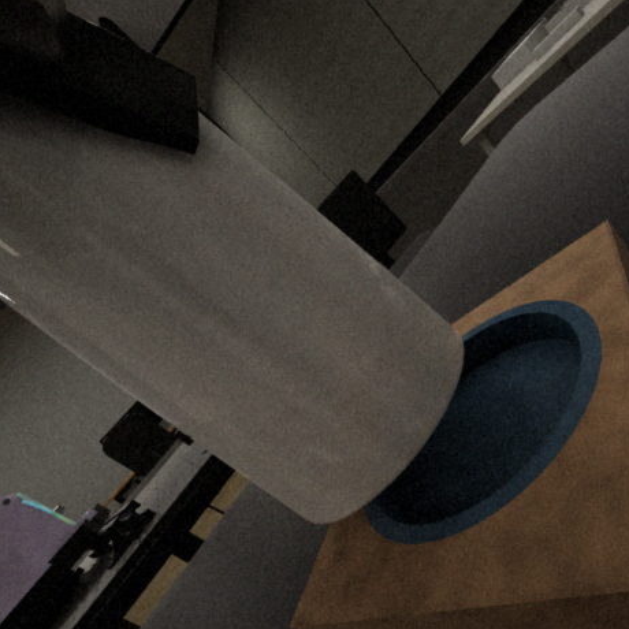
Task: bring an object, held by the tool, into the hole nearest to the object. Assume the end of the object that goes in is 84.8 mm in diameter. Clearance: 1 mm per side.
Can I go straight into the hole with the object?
Not yet. Shift the object 22.0 mm up in the image and 15.9 mm closer to the camera. Then slide it straight in.
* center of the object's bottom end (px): [377, 417]
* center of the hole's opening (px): [460, 407]
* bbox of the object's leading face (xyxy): [303, 328, 465, 526]
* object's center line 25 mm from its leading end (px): [323, 376]
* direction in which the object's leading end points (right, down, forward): [0.72, 0.60, 0.33]
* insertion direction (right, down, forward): [0.71, 0.63, 0.33]
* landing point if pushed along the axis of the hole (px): [404, 440]
